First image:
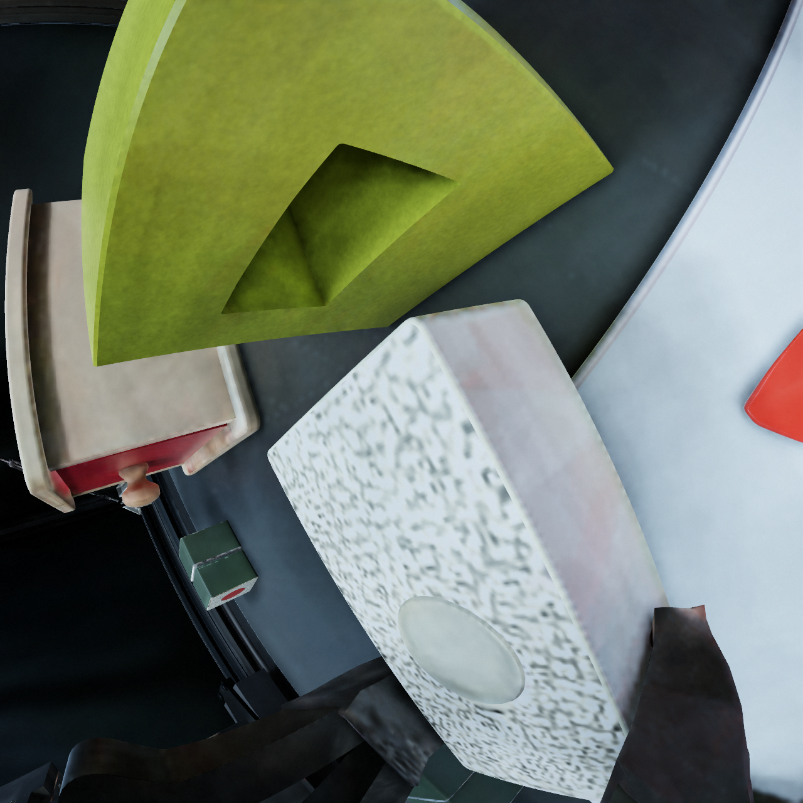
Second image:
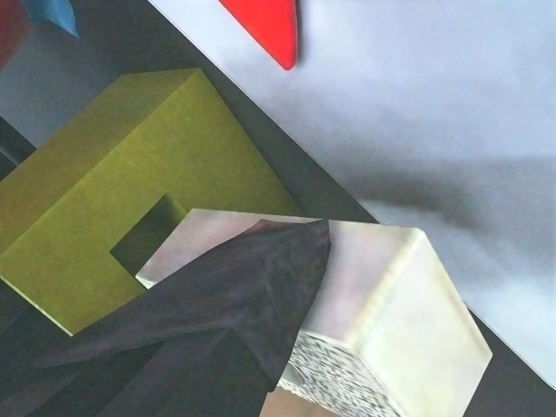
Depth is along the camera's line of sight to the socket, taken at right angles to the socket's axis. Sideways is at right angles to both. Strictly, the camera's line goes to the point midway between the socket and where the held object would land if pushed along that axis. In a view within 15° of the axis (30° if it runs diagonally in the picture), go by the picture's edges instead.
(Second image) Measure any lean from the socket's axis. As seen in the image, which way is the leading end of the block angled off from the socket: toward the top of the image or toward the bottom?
bottom
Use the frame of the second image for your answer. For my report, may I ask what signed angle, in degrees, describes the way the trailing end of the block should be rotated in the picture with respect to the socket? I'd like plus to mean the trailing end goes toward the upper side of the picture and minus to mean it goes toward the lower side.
-6°
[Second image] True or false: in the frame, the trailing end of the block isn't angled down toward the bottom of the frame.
True
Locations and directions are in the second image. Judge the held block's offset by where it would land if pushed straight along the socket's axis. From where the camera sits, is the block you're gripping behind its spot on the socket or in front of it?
In front
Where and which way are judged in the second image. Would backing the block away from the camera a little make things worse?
No
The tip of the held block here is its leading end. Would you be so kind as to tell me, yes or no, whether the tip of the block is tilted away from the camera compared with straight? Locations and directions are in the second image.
Yes
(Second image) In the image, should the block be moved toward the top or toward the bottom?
Top
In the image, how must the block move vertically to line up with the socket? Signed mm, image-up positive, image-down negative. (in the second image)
+2 mm
